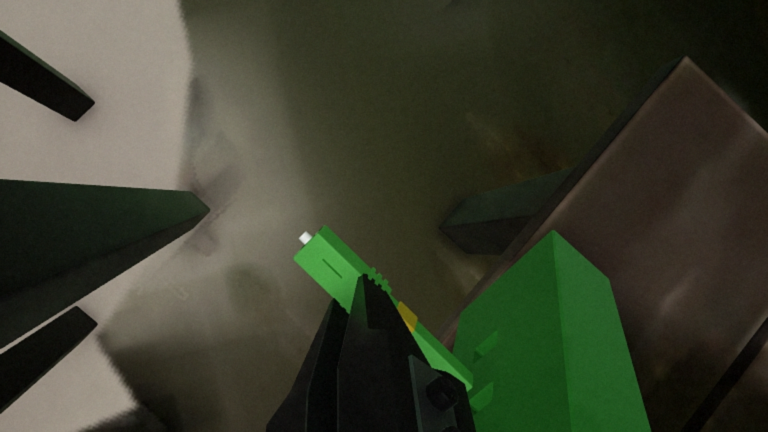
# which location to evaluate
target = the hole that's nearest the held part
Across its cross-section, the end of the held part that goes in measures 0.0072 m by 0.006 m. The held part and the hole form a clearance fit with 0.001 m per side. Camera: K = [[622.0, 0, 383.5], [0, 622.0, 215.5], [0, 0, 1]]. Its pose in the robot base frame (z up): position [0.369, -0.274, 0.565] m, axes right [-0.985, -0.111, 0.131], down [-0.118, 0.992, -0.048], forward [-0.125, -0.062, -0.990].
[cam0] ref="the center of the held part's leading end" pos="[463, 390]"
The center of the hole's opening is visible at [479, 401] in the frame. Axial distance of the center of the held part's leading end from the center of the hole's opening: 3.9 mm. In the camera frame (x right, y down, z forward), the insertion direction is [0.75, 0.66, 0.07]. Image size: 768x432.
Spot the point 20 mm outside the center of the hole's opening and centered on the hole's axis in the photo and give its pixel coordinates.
[414, 345]
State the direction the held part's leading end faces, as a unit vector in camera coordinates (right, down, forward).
[0.71, 0.70, 0.07]
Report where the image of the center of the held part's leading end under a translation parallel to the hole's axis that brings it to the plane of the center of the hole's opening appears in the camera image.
[475, 400]
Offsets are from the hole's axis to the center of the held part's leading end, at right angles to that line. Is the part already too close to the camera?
No
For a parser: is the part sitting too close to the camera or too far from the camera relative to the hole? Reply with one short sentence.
It is too far from the camera.
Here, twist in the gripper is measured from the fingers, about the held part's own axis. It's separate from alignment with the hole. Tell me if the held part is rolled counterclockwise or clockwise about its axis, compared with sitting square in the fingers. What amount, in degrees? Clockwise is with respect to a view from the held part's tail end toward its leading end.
Counterclockwise, 3°
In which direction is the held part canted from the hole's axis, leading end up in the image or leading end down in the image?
Down
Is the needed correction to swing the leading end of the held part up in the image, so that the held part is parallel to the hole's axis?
Yes
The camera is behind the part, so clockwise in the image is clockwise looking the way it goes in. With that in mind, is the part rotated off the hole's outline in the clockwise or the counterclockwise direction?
It's rotated off in the counterclockwise direction.
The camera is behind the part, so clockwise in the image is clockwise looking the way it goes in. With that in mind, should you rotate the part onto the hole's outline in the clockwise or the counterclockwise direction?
Rotate it in the clockwise direction.
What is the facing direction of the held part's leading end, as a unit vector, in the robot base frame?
[-0.79, 0.61, -0.01]
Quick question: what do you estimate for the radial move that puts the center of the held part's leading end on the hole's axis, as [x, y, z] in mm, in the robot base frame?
[-0.3, -0.4, 2.1]
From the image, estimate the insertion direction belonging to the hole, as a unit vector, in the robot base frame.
[-0.82, 0.57, 0.00]
